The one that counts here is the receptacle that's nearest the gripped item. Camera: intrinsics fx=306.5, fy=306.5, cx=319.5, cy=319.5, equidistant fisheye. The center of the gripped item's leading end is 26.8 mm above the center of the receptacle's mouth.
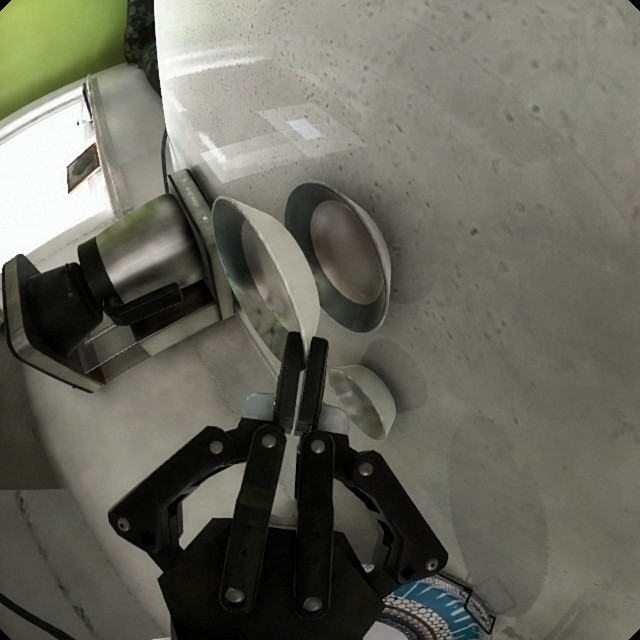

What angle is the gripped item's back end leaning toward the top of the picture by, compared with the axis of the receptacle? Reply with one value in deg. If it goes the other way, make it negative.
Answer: 0
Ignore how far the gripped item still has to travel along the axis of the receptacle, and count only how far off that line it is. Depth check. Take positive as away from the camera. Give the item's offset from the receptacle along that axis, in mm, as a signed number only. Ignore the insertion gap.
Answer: -7.7
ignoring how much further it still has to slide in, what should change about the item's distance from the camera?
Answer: make it farther
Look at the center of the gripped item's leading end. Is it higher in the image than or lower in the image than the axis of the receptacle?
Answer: higher
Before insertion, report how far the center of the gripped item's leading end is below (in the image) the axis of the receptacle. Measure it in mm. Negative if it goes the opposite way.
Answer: -4.2
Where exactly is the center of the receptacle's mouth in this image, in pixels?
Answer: [327, 261]
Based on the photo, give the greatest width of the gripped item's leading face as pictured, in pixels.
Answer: 117
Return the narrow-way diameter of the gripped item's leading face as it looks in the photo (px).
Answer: 43
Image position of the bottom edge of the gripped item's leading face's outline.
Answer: [312, 323]
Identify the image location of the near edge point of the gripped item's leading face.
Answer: [310, 259]
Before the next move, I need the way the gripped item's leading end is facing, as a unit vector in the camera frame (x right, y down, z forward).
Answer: [0.81, -0.45, 0.38]
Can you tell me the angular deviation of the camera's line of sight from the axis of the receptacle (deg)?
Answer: 61
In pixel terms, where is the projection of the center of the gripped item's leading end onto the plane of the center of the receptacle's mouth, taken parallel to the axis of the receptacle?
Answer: [330, 251]
